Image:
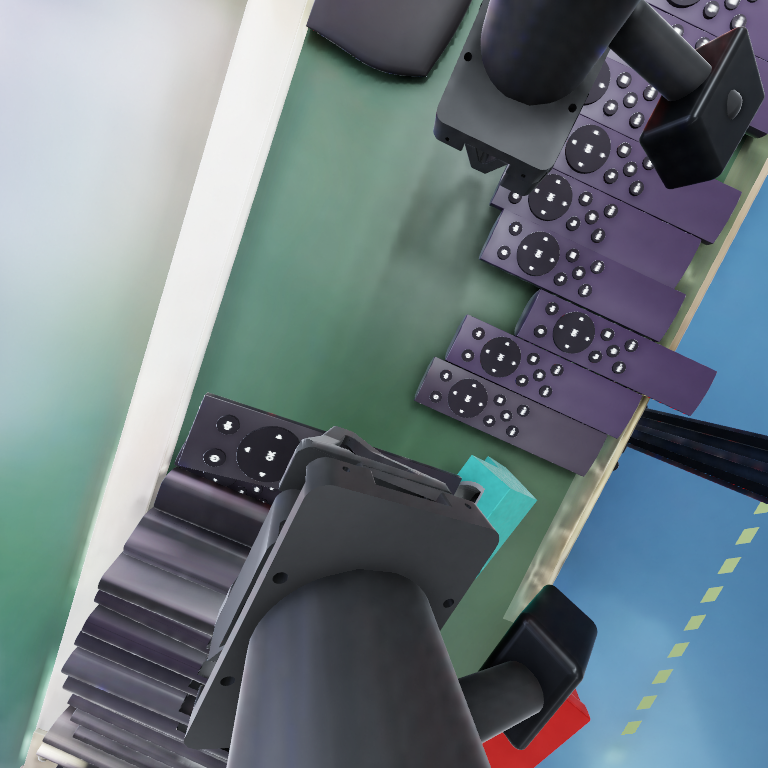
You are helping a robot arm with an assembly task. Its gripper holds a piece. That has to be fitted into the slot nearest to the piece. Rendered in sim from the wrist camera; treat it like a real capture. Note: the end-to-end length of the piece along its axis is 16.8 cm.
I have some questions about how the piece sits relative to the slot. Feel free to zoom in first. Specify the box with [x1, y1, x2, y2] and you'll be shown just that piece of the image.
[230, 340, 540, 650]
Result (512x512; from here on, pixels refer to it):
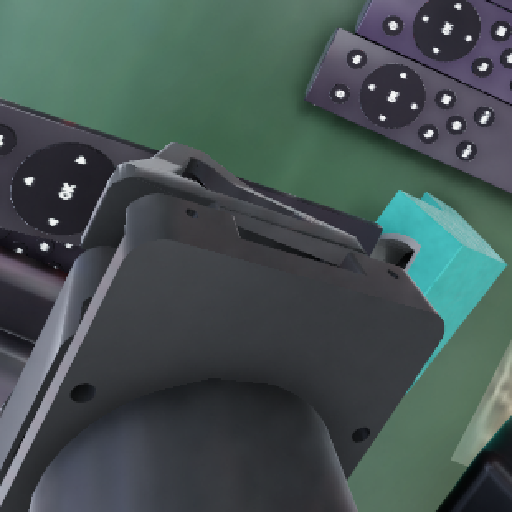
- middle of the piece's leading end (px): [353, 259]
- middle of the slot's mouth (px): [370, 279]
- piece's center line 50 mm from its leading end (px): [256, 231]
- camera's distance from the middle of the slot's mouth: 23.9 cm
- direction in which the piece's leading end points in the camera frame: [0.86, 0.37, 0.35]
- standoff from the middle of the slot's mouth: 9.3 mm
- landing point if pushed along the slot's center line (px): [365, 263]
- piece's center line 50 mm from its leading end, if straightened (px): [276, 236]

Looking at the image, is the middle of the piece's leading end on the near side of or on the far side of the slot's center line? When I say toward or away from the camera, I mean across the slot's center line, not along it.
far side

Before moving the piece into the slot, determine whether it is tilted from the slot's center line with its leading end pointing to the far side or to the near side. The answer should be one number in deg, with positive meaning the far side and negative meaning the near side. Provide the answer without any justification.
-15.6

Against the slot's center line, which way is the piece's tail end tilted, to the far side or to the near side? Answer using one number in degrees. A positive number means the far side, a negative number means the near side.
15.6
